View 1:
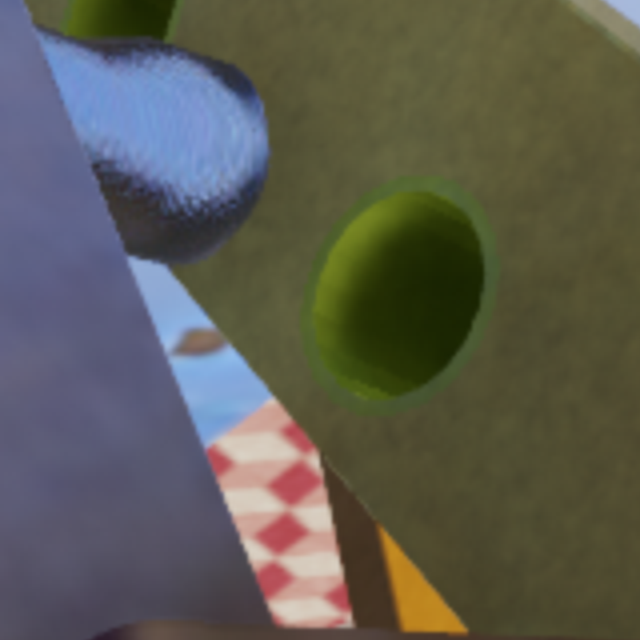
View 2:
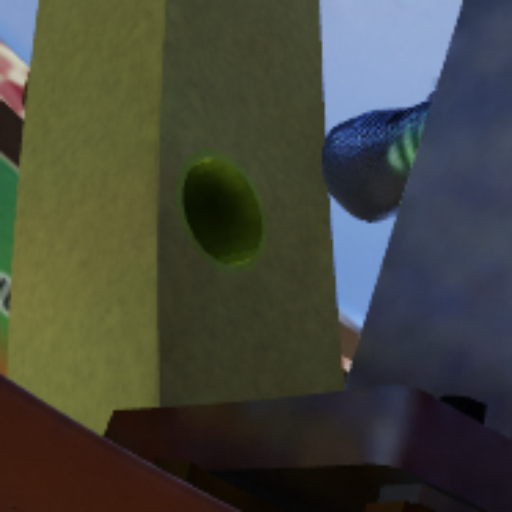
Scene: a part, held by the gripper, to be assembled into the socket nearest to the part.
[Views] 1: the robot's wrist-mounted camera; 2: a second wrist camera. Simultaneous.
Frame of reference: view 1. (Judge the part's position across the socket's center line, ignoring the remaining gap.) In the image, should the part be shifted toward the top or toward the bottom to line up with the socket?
Toward the bottom
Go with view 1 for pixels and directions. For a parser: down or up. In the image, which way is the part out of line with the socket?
up
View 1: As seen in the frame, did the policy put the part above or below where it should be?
Above
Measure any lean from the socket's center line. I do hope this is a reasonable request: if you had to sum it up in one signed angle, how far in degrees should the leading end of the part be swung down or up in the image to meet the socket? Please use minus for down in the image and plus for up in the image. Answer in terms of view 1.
-7.3°
